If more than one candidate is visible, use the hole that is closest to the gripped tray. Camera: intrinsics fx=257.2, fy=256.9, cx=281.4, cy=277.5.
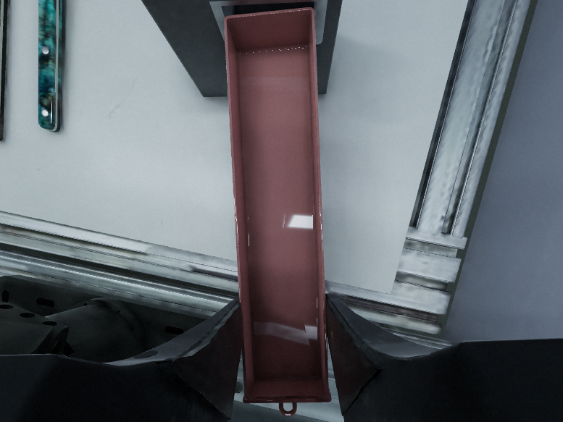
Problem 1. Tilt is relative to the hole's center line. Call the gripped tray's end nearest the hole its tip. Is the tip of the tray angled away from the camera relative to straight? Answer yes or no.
yes

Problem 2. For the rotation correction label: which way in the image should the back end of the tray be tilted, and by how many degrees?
Left, 3°

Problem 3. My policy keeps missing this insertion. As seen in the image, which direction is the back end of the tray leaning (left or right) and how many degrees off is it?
Right, 3 degrees
